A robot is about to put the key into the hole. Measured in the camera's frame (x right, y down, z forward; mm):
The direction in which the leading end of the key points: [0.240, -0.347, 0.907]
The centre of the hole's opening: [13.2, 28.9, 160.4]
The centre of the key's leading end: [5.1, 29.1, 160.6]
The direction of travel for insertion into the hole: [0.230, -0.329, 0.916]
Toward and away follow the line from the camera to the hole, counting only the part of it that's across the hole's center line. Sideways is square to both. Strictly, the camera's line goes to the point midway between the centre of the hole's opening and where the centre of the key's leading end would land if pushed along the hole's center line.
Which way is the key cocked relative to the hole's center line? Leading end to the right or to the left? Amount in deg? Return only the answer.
0°
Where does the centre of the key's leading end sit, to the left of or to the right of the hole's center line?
Left
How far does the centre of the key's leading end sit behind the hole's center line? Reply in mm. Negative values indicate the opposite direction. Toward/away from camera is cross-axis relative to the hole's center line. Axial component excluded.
2
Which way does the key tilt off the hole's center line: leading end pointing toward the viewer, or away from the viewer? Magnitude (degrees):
1° toward
